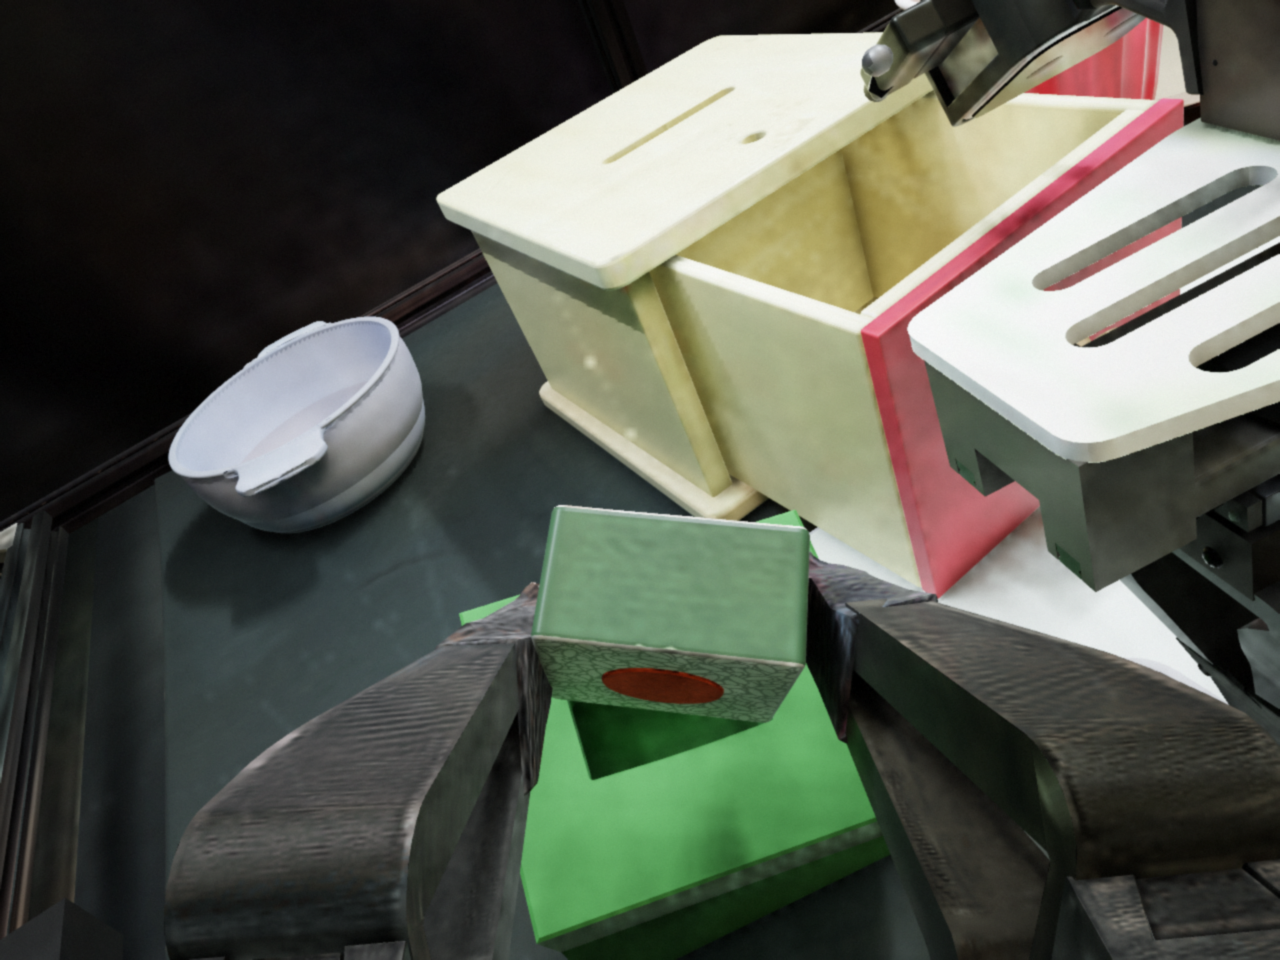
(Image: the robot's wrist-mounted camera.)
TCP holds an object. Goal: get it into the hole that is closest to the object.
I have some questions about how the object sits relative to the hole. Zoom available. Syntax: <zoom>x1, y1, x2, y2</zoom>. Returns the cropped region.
<zoom>440, 420, 840, 820</zoom>
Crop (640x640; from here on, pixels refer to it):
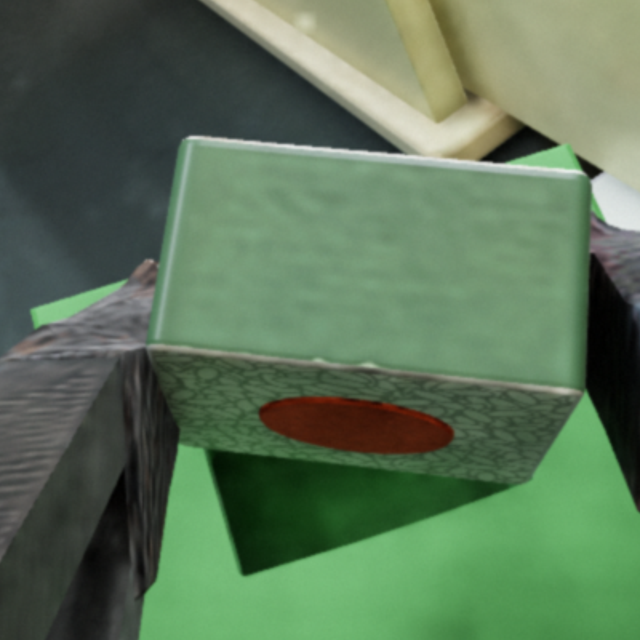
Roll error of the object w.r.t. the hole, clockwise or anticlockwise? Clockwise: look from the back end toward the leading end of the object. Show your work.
Across its leading end, its midline runs from (191, 349) to (533, 386)
Matched to the hole, that would run from (195, 421) to (521, 315)
So it's rolled about 24° clockwise
Answer: clockwise
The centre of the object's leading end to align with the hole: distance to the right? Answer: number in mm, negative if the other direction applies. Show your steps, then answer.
Leading end at (360, 367), hole at (362, 443)
Gap along the axis ≈ 29.5 mm
Pushed straight in, it lands at (363, 445)
Its miss has a component of 1.0 px to the right
Scale that way ≈ 7.9 px/mm
Offset = 1.0 / 7.9 = 0.1 mm
Answer: -0.1
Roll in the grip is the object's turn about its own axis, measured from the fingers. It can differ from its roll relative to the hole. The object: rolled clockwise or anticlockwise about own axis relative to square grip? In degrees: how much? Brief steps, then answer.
Across its leading end, its midline runs from (191, 349) to (533, 386)
Square in the fingers, that would run from (189, 381) to (531, 354)
So it's rolled about 11° clockwise
Answer: 11 deg clockwise
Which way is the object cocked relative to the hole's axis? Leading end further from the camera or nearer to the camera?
further
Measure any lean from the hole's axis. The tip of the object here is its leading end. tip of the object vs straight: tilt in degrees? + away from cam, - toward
+4°
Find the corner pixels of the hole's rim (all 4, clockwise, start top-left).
(191, 406), (472, 315), (538, 480), (241, 581)
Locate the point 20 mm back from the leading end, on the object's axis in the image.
(363, 313)
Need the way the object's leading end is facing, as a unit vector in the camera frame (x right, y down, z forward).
[0.01, 0.43, 0.90]
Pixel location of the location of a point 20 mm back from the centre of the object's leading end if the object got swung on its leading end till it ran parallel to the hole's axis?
(359, 299)
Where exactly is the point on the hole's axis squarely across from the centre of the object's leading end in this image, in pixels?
(359, 365)
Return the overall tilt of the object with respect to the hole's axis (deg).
4
